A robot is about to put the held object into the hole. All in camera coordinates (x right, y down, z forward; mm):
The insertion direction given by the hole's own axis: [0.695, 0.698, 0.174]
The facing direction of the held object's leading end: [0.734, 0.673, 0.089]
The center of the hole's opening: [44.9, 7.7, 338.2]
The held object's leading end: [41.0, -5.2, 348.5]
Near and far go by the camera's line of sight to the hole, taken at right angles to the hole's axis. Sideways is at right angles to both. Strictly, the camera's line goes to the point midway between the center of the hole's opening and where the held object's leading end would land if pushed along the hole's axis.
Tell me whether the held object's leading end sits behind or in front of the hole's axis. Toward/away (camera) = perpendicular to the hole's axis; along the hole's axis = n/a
Behind

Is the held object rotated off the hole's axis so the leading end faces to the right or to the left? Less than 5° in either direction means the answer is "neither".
neither

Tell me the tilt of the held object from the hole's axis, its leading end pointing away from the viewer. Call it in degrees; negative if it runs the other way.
-5

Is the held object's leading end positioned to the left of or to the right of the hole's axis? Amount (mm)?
5.3 mm right
